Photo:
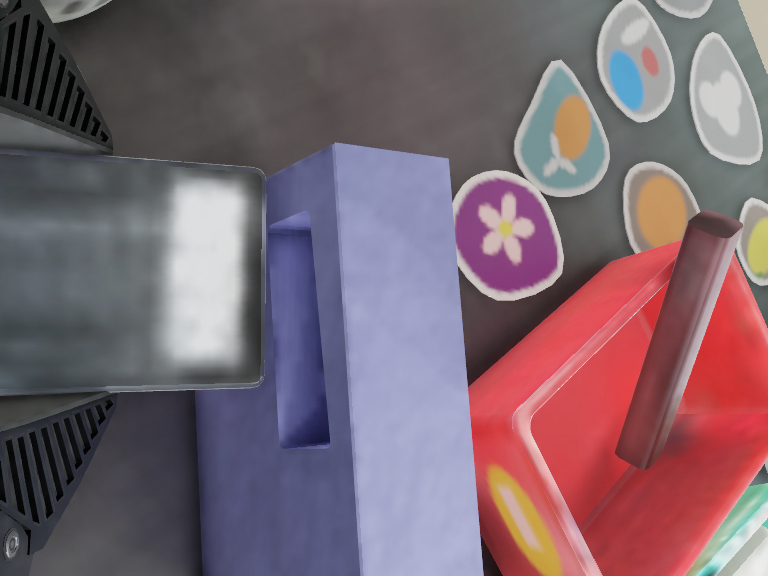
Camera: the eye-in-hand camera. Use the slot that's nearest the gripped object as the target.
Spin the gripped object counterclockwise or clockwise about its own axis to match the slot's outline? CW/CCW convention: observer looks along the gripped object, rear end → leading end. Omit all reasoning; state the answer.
counterclockwise
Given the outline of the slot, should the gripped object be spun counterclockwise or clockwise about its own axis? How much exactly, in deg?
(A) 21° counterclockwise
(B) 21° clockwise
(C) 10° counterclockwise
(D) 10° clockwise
C
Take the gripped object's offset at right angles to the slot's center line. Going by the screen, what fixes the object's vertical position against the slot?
Bring it lower
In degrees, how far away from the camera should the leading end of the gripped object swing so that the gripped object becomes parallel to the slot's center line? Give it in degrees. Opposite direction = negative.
12
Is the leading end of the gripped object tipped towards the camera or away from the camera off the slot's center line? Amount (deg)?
12° towards
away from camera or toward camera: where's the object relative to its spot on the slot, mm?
away from camera, 3.0 mm
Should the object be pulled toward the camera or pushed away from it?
pulled
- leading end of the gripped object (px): [257, 277]
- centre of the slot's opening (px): [297, 330]
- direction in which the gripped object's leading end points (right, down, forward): [0.91, 0.02, 0.41]
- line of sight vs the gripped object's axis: 74°
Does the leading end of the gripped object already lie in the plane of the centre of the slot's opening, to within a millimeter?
no
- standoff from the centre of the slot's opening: 9.8 mm
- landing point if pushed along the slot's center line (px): [291, 278]
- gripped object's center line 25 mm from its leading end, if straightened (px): [162, 274]
